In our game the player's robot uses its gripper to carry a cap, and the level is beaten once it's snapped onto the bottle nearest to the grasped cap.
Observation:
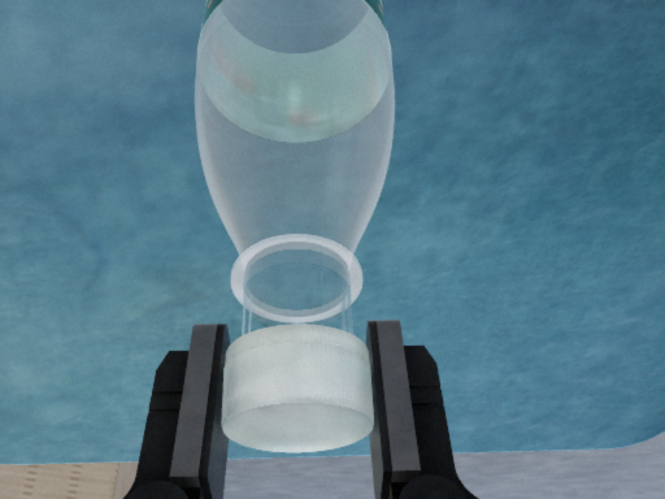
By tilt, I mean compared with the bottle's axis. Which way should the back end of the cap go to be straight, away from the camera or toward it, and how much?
Toward the camera, 10 degrees.
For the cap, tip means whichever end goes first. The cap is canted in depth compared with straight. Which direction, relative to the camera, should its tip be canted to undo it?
Away from the camera
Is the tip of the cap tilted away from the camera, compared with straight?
No
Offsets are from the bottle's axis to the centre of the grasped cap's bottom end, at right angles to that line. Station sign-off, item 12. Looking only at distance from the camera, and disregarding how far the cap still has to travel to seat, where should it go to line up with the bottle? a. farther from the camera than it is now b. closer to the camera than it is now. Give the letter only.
a
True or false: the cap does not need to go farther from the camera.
False
